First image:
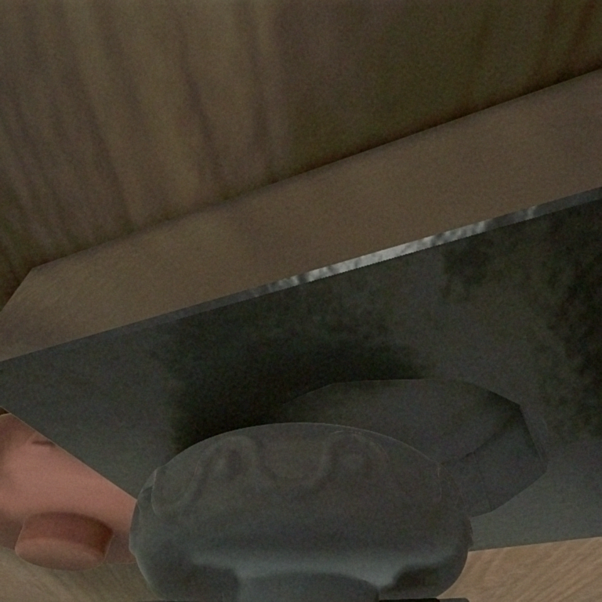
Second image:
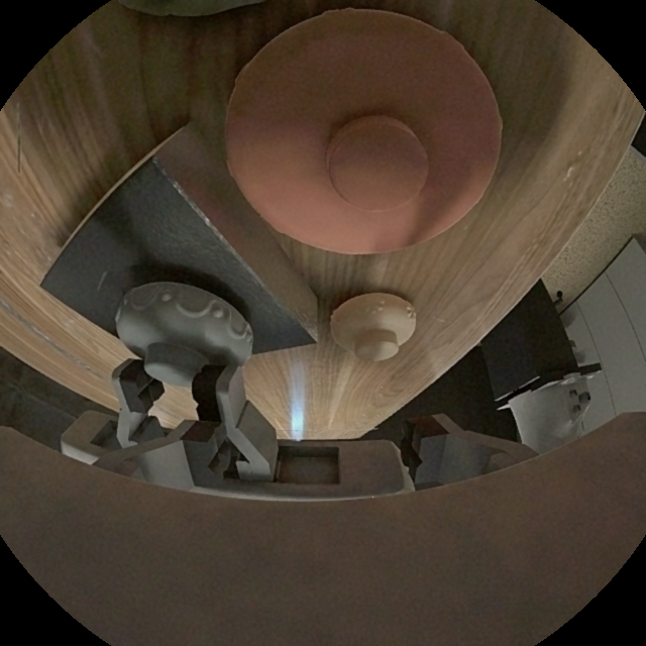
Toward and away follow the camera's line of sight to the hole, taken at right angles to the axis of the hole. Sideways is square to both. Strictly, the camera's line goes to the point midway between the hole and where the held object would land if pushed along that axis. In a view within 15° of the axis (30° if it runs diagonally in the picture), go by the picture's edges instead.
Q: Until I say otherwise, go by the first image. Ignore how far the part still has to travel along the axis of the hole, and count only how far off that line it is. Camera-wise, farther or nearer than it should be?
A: Nearer
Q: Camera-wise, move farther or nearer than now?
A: Farther
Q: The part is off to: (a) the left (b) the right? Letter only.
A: a
